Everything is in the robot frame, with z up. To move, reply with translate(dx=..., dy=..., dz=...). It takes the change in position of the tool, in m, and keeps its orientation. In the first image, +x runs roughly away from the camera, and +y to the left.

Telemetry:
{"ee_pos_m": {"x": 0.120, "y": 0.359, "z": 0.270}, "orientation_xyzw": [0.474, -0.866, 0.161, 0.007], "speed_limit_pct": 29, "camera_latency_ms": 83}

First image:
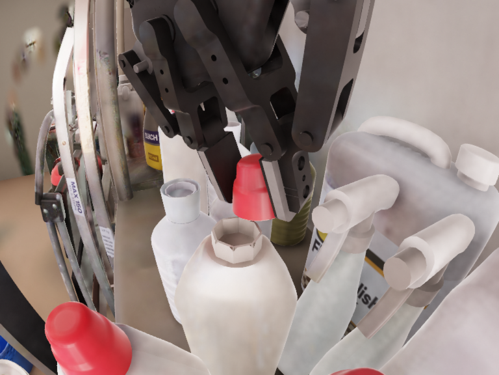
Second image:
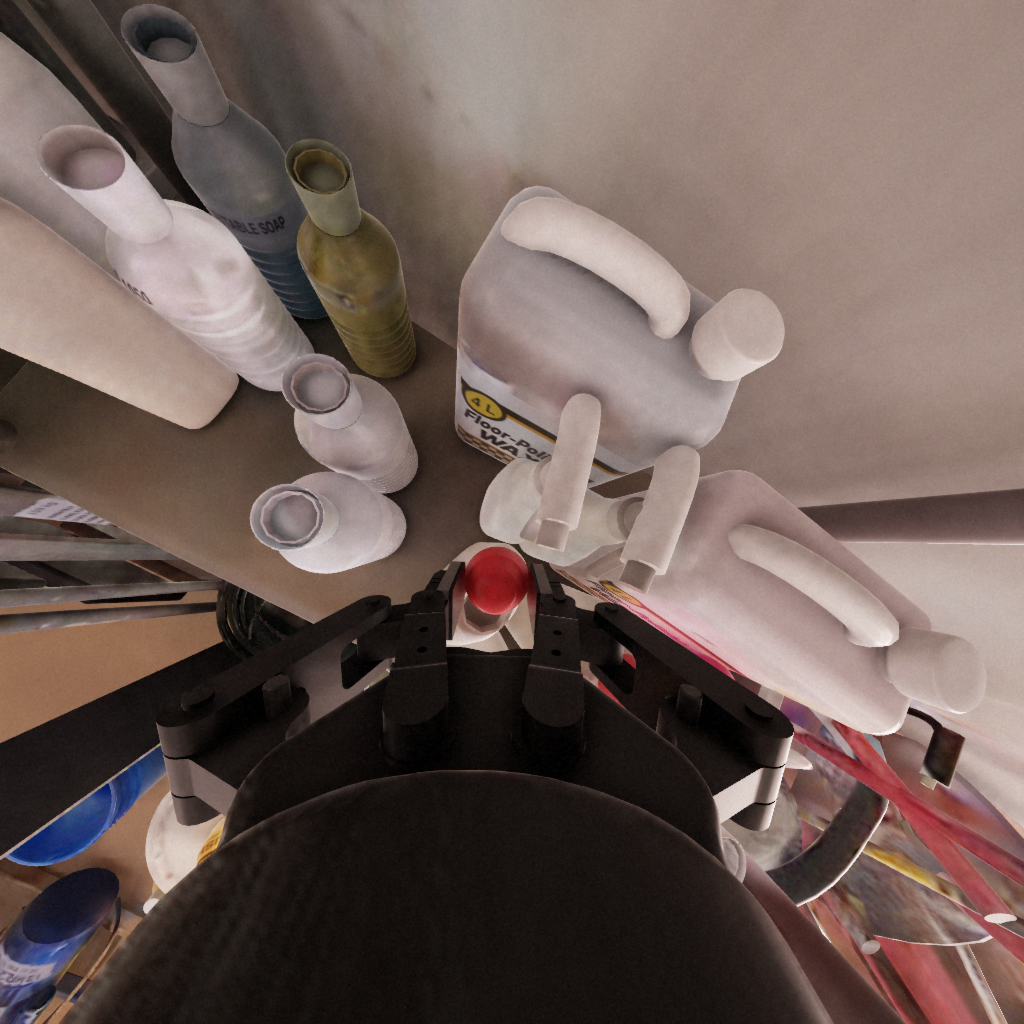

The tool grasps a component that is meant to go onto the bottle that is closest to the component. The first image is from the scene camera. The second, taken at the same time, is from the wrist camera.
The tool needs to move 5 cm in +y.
translate(dx=0.000, dy=0.050, dz=0.000)
